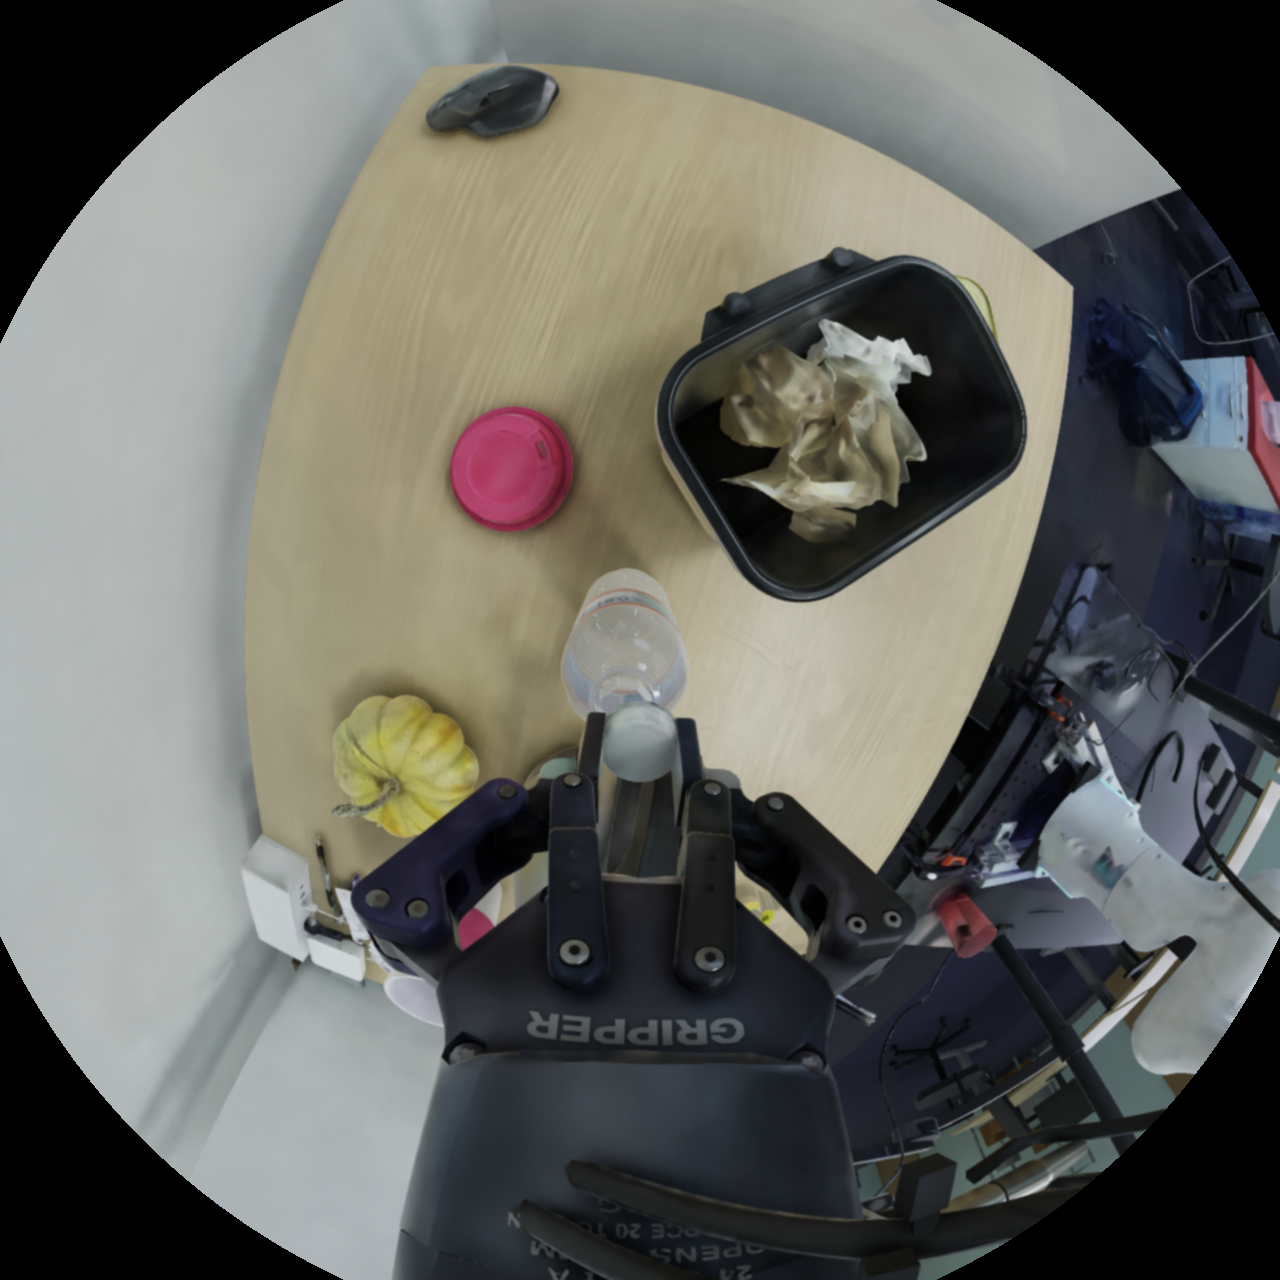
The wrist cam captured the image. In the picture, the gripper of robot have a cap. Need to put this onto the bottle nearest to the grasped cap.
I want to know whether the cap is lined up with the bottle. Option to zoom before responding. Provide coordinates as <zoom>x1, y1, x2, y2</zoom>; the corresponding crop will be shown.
<zoom>560, 660, 690, 790</zoom>
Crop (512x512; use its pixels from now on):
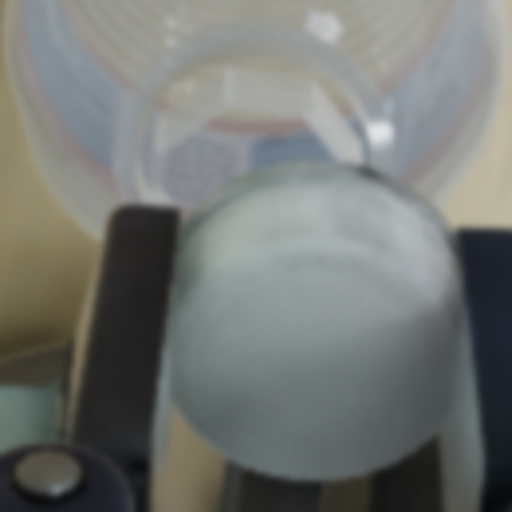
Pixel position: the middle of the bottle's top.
[253, 199]
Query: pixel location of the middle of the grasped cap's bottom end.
[315, 290]
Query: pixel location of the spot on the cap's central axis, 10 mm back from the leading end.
[315, 353]
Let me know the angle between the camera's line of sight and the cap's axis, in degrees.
35
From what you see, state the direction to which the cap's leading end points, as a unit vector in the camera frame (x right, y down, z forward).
[0.00, -0.40, 0.92]
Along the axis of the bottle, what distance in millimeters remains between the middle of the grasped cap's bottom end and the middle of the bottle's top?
20 mm
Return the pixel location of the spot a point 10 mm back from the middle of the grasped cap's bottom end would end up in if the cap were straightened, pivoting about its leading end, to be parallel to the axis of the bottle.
[318, 341]
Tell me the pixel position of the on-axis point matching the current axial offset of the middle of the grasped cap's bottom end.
[251, 287]
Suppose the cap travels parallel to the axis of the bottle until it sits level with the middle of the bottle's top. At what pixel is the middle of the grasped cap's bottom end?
[311, 201]
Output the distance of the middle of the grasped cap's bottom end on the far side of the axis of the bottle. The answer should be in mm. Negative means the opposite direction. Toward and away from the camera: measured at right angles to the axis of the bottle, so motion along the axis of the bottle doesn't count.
0
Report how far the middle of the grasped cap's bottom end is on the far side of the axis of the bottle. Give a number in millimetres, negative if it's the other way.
0
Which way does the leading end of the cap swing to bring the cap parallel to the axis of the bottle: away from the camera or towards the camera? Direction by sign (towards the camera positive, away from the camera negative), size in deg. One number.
-7
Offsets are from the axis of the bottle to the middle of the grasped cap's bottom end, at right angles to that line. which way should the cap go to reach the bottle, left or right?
left
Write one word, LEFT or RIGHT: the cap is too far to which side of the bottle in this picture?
RIGHT
